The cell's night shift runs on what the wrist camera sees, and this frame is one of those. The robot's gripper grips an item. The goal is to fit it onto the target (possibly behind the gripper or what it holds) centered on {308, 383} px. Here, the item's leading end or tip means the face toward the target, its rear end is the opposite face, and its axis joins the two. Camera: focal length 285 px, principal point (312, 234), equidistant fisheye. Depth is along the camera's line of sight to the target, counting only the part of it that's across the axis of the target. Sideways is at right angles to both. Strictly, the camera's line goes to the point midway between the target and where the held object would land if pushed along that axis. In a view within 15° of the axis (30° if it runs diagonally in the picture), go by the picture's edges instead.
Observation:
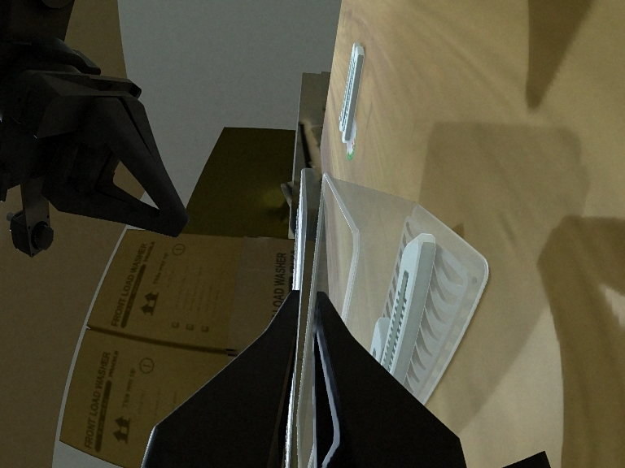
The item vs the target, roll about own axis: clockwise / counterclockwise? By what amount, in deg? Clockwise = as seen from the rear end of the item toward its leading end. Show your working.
Across its leading end, its midline runs from (301, 328) to (302, 439)
Matched to the target, that would run from (301, 327) to (302, 440)
So it's rolled about 1° counterclockwise
Answer: counterclockwise, 1°

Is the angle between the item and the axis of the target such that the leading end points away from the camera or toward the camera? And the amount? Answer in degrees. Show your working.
If it were straight, the item would be seen about 86° from end-on
It's seen about 87° from end-on
Its rear end leans 87 - 86 = 1° away from the camera, so its leading end points toward the camera
Answer: toward, 1°

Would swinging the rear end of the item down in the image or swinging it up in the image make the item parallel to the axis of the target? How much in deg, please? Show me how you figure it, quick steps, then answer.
Leading end at (301, 375)
10 mm back along its center line: (288, 374)
If it were straight, that would be at (288, 374)
The difference has a component of 0.1 px up in the image
At about 1.27 px/mm, that's 0.1 / 1.27 = 0.1 mm
Its rear end leans asin(0.1 / 10) = 1° that way, so its leading end points down in the image
Answer: down, 1°

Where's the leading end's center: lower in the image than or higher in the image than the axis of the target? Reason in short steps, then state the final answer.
Leading end at (301, 375), target at (308, 383)
Gap along the axis ≈ 4.6 mm
Pushed straight on, it lands at (308, 375)
Its miss has a component of 8.5 px up in the image
Scale that way ≈ 1.29 px/mm
Offset = 8.5 / 1.29 = 6.6 mm
Answer: higher
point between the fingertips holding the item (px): (307, 302)
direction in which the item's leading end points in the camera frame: [1.00, 0.06, 0.06]
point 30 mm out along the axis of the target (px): (267, 382)
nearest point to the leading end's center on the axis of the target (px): (302, 383)
